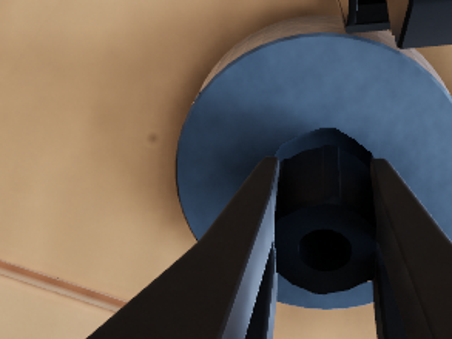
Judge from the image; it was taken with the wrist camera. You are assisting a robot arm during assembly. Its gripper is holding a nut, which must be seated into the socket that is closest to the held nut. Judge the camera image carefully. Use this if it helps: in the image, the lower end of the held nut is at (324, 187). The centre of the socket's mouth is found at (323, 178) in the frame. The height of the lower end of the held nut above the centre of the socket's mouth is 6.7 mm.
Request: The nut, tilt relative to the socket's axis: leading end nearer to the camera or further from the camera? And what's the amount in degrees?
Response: 9.8° nearer
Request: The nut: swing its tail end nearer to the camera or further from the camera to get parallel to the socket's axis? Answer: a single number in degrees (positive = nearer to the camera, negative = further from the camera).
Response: 9.8
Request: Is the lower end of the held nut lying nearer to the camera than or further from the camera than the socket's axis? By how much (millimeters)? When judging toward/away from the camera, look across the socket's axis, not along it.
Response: 1.9 mm nearer
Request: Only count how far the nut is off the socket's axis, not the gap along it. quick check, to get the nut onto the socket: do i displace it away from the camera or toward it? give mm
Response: away from the camera, 1.9 mm
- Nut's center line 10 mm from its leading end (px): (324, 225)
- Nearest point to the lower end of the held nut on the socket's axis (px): (324, 196)
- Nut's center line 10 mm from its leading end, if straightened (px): (325, 217)
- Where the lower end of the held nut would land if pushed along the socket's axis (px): (324, 170)
